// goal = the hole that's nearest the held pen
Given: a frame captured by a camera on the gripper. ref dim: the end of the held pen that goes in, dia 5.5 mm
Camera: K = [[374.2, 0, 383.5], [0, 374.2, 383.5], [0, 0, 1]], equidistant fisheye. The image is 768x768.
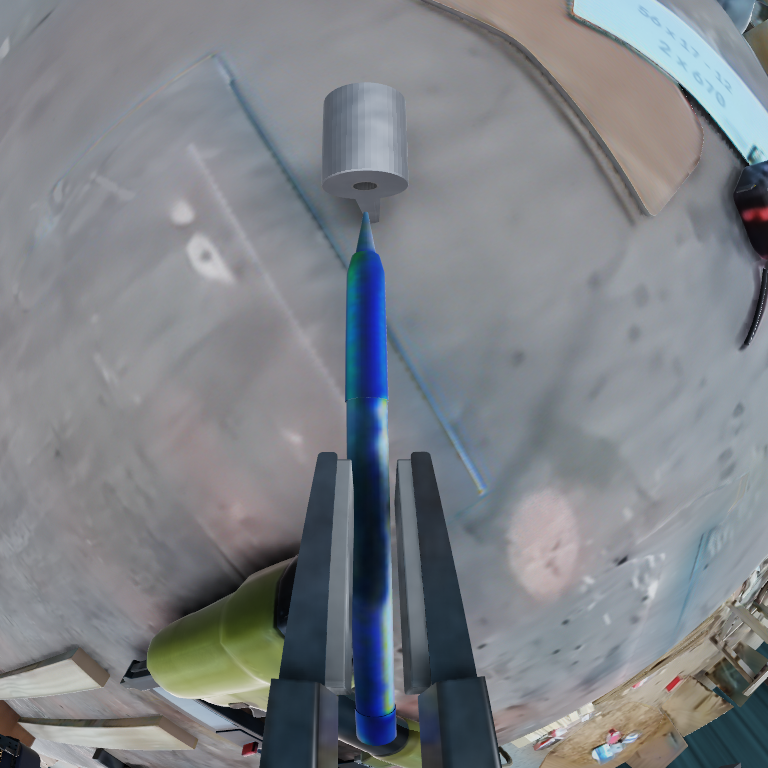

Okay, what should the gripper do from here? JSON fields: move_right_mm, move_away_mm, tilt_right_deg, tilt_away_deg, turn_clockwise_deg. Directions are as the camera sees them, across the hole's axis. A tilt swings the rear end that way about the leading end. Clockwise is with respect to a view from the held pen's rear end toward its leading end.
{"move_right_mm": -0.1, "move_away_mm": 6.5, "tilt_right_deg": 1, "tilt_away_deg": 24, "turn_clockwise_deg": 0}
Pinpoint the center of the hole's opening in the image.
(365, 186)
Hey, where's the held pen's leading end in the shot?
(365, 213)
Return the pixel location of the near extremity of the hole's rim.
(365, 182)
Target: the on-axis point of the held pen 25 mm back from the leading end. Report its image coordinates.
(365, 276)
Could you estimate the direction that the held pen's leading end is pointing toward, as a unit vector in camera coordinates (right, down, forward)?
[-0.02, -0.97, 0.25]
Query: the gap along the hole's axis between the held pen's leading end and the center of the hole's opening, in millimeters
12
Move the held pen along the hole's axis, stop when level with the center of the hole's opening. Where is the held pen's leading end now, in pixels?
(365, 179)
